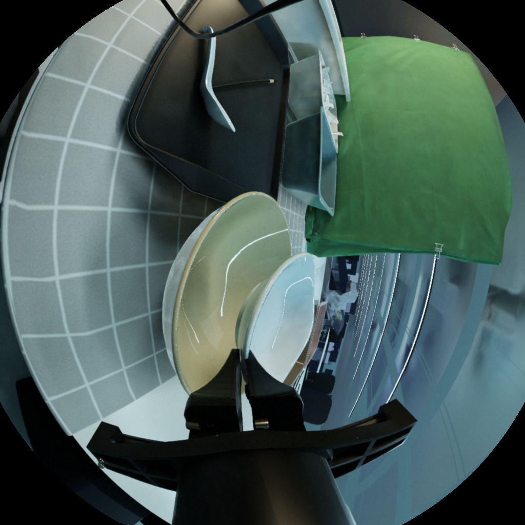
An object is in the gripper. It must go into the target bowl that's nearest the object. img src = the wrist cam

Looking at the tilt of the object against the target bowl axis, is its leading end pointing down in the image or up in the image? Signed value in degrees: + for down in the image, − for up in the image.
-2
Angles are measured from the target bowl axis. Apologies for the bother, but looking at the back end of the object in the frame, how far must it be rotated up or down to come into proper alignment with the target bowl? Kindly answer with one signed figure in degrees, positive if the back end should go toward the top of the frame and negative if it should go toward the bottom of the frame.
+2°
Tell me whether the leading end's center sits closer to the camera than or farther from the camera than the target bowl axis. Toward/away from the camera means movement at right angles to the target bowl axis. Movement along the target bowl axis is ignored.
Closer
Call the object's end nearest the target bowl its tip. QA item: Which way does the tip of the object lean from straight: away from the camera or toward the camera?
The tip leans 7° away from the camera.
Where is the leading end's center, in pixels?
(260, 319)
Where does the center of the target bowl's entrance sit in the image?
(258, 305)
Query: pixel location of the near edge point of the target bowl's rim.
(187, 278)
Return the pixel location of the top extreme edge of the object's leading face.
(271, 281)
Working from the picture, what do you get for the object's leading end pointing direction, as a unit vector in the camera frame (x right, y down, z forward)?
[-0.84, -0.14, 0.52]
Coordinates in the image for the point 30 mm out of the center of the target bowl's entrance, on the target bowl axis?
(285, 312)
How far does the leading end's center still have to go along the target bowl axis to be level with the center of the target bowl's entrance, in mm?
10.9 mm
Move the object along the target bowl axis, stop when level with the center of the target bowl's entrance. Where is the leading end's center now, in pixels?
(250, 316)
